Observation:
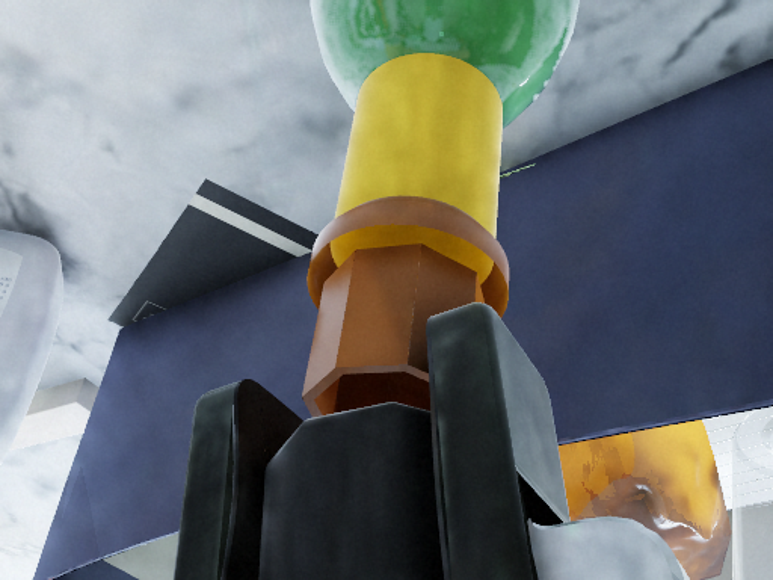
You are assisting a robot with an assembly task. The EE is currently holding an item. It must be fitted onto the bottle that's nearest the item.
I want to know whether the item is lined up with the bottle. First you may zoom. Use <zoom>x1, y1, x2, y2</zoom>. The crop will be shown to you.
<zoom>210, 250, 540, 580</zoom>
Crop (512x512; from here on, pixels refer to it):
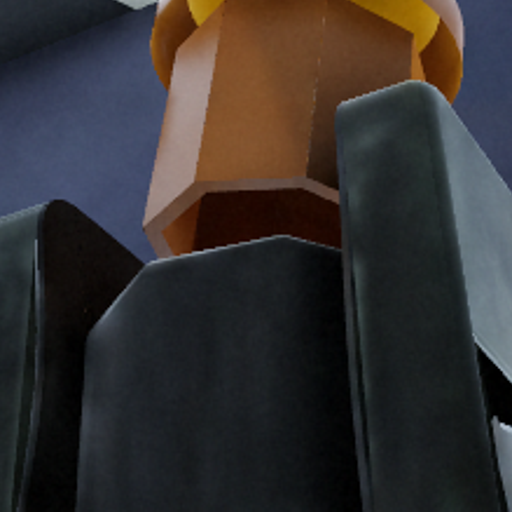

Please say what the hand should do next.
Swing the item's back end 8 degrees left, pivoting on its leading end. Then push it straight on.

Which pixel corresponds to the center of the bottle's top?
[281, 253]

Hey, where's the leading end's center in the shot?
[266, 323]

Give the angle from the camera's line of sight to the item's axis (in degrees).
61

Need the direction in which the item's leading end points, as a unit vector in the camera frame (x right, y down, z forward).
[-0.04, -0.77, 0.64]

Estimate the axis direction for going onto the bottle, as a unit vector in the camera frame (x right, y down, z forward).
[0.11, -0.78, 0.62]

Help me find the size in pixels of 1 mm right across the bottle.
12.8

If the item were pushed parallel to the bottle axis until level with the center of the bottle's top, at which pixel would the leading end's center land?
[275, 251]

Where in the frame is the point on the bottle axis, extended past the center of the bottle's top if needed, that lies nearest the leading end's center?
[272, 324]

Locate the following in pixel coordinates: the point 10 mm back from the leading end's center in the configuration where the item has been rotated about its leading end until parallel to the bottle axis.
[251, 448]
